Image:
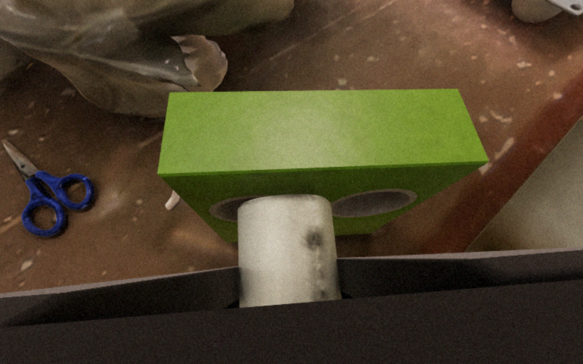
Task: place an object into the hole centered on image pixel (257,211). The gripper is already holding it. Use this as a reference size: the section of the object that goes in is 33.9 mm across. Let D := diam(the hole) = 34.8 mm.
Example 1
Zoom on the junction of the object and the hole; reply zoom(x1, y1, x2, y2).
zoom(190, 104, 450, 364)
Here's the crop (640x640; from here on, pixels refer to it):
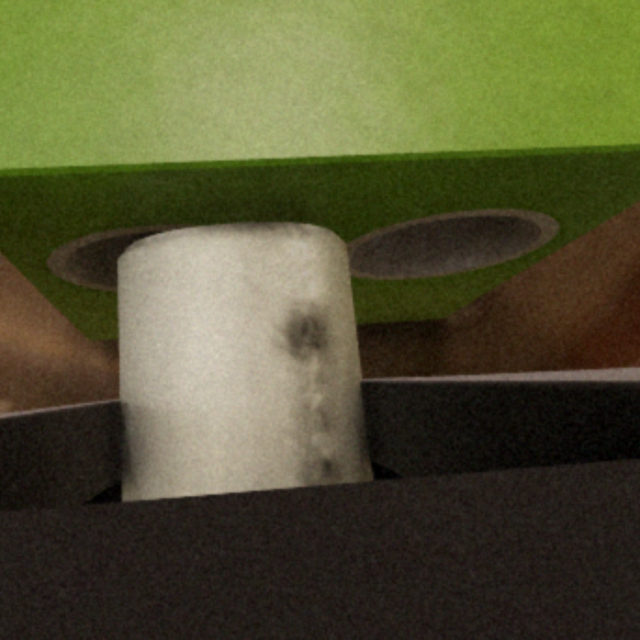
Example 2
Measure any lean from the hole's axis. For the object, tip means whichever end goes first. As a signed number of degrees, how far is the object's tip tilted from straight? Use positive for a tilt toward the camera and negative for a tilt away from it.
+8°
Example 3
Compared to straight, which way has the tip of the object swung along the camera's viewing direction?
Toward the camera
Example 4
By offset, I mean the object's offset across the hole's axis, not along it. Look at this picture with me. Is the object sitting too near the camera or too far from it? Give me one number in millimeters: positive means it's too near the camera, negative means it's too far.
+18 mm
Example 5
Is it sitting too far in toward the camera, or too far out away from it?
Too far in toward the camera
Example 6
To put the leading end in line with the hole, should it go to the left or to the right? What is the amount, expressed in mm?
Left, 11 mm
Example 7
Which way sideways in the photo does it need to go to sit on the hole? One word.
left
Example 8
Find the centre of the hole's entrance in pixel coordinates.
(166, 264)
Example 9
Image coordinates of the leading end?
(232, 245)
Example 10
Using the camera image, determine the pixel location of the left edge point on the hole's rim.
(66, 269)
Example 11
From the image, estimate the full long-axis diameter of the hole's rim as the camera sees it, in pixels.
198 px
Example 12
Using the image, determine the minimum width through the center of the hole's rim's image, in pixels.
58 px
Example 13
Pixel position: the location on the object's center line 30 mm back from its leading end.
(246, 459)
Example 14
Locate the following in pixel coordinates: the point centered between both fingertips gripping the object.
(246, 431)
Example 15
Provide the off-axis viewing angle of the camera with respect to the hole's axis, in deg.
73°
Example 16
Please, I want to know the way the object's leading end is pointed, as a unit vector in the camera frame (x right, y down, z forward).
[-0.07, -0.96, 0.26]
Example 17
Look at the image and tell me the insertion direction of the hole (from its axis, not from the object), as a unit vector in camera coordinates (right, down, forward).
[-0.07, -0.92, 0.39]
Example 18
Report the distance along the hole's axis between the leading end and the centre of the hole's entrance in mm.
3 mm
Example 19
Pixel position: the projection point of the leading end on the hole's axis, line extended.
(166, 281)
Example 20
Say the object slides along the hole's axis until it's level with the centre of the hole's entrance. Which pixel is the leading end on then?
(230, 226)
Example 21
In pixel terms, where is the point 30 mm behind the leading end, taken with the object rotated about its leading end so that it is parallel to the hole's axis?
(246, 461)
